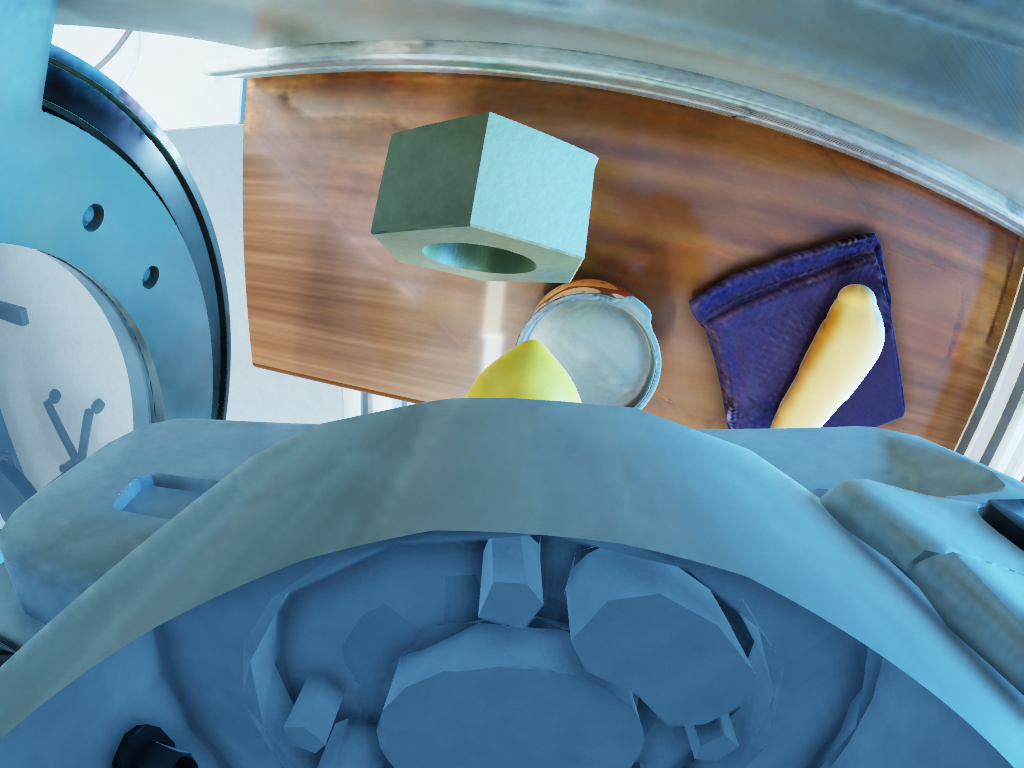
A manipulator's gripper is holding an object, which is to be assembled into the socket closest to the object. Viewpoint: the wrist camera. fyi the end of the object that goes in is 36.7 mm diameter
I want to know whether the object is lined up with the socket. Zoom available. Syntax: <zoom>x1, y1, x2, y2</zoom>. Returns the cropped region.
<zoom>430, 130, 860, 560</zoom>
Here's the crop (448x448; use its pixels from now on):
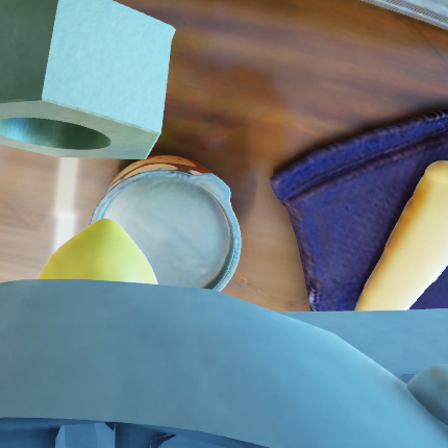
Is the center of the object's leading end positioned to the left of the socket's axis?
No
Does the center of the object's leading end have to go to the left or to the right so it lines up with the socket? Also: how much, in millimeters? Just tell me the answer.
21.1 mm left
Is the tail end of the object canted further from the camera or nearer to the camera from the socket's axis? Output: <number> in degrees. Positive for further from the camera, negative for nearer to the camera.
-4
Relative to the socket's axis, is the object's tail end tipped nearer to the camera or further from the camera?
Nearer
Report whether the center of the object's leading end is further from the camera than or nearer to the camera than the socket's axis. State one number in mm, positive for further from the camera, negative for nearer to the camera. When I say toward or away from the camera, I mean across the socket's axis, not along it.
-1.2
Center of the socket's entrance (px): (51, 134)
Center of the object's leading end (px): (107, 218)
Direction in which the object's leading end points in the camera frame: [0.13, -0.99, 0.07]
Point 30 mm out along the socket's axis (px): (37, 228)
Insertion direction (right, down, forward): [0.14, -0.99, -0.01]
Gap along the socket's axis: 23.9 mm
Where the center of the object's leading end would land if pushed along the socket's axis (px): (117, 143)
